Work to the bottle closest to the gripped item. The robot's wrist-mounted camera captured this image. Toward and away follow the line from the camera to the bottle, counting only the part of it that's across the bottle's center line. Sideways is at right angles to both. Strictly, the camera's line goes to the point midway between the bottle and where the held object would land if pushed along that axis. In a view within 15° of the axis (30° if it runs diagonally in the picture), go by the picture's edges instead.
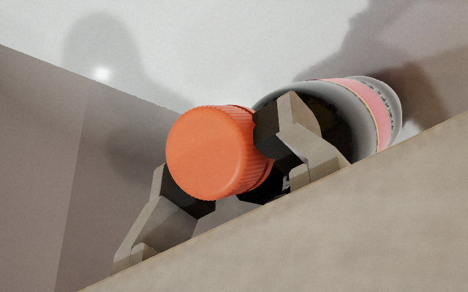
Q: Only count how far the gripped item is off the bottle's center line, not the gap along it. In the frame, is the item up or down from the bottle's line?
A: It's up from the line in the frame.
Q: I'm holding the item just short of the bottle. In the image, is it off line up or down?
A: up
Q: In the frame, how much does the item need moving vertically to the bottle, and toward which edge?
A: 10.4 mm, toward the bottom edge
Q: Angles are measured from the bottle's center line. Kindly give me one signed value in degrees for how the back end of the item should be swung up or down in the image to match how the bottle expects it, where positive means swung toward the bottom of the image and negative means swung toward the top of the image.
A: +6°
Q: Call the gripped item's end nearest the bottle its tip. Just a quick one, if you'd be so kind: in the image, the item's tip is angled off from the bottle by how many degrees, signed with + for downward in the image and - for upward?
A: +6°
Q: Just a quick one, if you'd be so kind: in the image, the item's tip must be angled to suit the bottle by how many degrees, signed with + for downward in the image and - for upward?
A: -6°
